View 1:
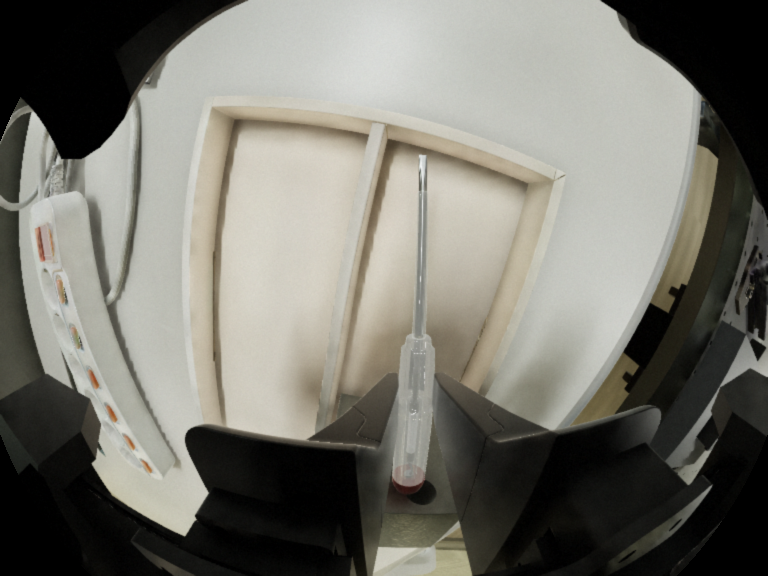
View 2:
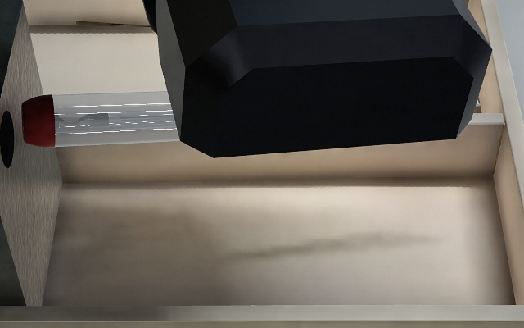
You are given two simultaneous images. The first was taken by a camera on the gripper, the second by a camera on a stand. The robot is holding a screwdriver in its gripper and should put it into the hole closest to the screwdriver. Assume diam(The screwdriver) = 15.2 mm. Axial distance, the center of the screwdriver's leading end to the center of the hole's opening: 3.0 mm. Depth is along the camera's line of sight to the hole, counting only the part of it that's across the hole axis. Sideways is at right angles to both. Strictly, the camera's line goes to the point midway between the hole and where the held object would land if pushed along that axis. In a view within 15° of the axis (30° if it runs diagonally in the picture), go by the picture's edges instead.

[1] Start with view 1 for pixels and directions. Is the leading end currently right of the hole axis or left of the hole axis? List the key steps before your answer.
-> Leading end at (407, 486), hole at (420, 491)
Gap along the axis ≈ 3.0 mm
Pushed straight in, it lands at (405, 489)
Its miss has a component of 13.9 px left
Scale that way ≈ 2.0 px/mm
Offset = 13.9 / 2.0 = 7.0 mm
Final answer: left
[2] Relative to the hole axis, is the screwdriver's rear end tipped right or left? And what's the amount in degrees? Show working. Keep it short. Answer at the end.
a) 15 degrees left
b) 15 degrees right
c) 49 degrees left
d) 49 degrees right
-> Leading end at (407, 486)
50 mm back along its center line: (414, 403)
If it were straight, that would be at (444, 417)
The difference has a component of 33.5 px left
At about 2.58 px/mm, that's 33.5 / 2.58 = 13.0 mm
Its rear end leans asin(13.0 / 50) = 15° that way, so its leading end points right
Final answer: a
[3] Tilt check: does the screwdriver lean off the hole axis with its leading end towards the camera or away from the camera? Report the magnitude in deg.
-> towards, 2 degrees
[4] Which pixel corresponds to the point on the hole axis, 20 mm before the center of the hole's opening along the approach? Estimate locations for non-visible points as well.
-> (434, 469)
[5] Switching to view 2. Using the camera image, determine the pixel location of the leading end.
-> (22, 122)
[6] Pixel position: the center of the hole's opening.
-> (7, 139)
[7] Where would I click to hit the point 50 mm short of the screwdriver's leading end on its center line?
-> (194, 115)
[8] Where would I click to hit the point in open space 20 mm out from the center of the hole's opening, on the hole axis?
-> (78, 138)
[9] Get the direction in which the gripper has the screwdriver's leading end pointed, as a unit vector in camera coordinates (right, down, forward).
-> [-0.97, 0.05, -0.24]
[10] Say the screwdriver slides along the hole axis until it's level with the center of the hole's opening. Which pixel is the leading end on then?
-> (12, 122)
